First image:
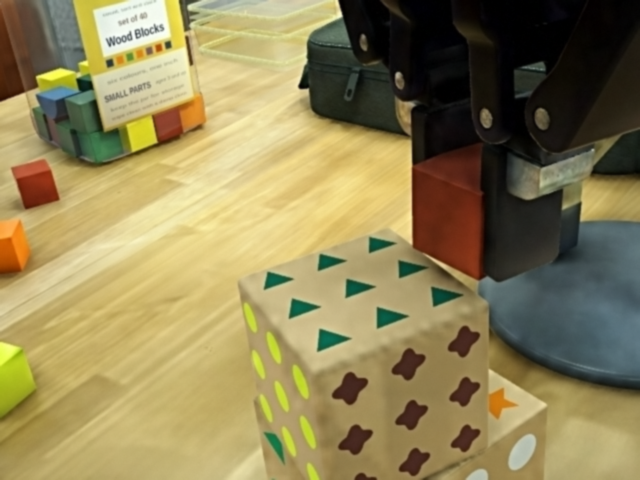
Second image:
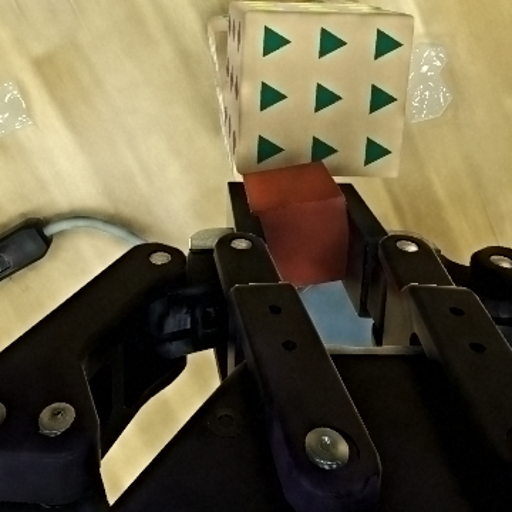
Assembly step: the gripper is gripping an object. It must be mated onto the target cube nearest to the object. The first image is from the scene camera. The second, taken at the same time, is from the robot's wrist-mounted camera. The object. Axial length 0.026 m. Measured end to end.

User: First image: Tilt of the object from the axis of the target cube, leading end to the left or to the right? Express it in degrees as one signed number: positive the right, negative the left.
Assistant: -1.9
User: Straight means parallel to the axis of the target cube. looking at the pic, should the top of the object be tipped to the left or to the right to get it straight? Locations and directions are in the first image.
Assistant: left
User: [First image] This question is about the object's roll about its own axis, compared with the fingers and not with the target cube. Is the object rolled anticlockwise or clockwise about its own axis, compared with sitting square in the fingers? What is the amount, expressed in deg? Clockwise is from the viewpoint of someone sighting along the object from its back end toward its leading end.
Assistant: Anticlockwise, 11.2 degrees
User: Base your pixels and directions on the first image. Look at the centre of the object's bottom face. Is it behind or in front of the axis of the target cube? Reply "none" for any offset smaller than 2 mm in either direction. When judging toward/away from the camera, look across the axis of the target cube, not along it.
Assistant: Behind
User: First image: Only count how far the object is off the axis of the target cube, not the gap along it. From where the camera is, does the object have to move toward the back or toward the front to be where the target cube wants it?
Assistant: front
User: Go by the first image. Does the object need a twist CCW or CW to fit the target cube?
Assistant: It needs a 12.0° twist CW.
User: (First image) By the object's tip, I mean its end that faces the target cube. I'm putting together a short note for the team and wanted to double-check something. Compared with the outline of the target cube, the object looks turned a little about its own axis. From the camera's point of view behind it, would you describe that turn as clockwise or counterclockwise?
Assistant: Counterclockwise
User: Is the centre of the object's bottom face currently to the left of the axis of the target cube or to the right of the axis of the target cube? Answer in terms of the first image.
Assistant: Right
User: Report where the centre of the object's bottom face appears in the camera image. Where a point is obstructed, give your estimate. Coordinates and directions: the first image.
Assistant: [474, 248]
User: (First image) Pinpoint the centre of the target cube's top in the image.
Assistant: [356, 287]
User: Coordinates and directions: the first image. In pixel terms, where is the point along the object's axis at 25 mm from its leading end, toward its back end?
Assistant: [477, 167]
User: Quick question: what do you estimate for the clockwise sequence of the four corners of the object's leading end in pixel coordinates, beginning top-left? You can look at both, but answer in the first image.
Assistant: [411, 248], [471, 219], [539, 248], [478, 282]
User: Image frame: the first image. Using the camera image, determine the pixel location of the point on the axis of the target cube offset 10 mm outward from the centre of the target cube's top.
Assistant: [353, 257]
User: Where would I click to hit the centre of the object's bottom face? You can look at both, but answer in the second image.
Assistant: [287, 203]
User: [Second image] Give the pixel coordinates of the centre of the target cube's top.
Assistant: [324, 98]
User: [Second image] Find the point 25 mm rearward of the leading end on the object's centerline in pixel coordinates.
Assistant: [303, 244]
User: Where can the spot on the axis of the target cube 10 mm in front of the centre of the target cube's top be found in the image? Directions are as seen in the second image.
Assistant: [333, 106]
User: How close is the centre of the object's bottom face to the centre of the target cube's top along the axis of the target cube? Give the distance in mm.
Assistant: 6.8 mm
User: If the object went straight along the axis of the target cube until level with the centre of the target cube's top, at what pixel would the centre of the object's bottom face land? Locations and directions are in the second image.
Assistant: [283, 194]
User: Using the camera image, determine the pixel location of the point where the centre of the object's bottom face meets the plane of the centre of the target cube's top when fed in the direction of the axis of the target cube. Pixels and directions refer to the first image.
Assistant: [474, 269]
